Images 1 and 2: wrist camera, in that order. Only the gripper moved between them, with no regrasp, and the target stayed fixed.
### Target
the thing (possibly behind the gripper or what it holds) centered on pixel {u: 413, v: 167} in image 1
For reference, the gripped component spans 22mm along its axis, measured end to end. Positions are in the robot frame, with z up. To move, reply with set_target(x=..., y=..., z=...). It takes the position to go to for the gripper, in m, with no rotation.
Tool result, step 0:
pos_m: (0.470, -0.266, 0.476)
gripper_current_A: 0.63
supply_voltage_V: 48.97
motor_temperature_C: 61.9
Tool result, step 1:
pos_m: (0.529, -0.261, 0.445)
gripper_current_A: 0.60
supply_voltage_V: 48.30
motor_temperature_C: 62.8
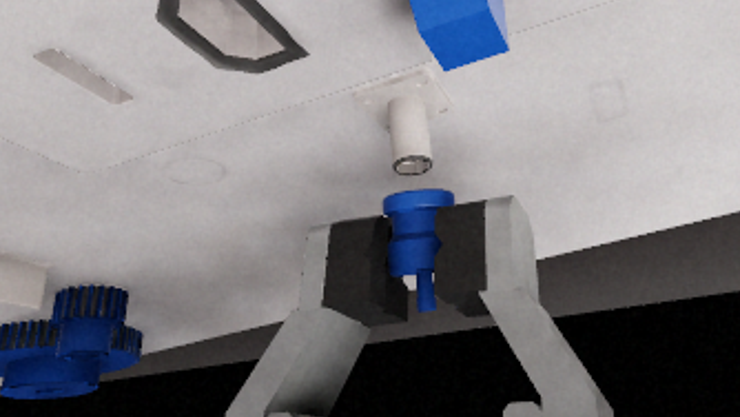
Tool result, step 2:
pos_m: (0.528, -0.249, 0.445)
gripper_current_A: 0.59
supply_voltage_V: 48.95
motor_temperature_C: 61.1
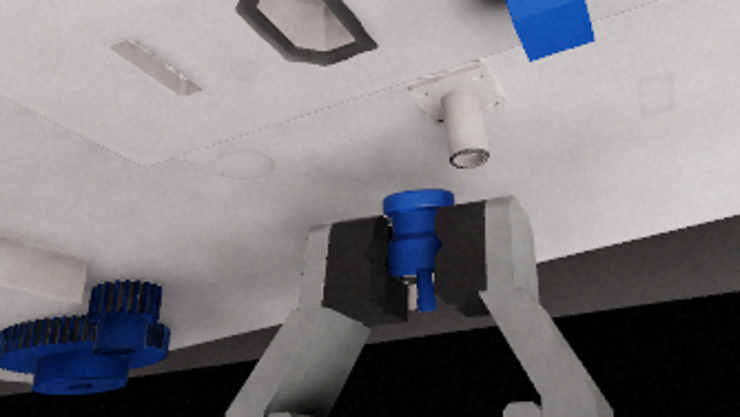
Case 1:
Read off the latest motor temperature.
61.1 C

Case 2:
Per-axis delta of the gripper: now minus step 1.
(-0.001, 0.012, 0.000)

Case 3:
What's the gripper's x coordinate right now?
0.528 m

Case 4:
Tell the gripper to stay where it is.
set_target(x=0.528, y=-0.249, z=0.445)
